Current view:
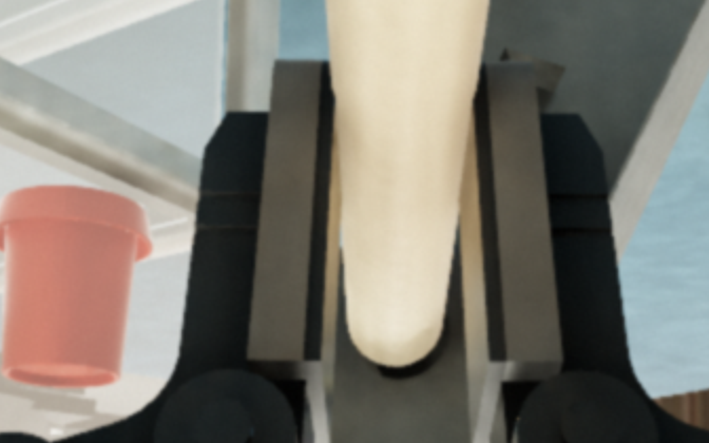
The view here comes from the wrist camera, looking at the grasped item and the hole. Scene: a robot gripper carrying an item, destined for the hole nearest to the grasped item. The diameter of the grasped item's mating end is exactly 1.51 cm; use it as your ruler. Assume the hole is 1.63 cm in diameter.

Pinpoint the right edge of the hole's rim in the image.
(449, 327)
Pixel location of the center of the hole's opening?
(400, 330)
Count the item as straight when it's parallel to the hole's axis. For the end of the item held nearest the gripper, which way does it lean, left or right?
right
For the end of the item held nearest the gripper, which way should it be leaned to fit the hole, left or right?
left
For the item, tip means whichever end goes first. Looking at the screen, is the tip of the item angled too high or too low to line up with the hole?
Too low
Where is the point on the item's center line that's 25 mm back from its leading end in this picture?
(397, 261)
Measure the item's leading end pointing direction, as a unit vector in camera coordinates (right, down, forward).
[0.00, 0.40, 0.92]
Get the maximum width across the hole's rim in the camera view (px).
99 px
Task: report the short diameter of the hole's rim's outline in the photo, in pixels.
92 px
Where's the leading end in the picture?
(394, 325)
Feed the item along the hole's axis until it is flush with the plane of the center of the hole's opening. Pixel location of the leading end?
(401, 331)
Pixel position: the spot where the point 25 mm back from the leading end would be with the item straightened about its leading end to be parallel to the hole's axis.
(348, 283)
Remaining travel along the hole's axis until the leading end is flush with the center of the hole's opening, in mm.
4.1 mm
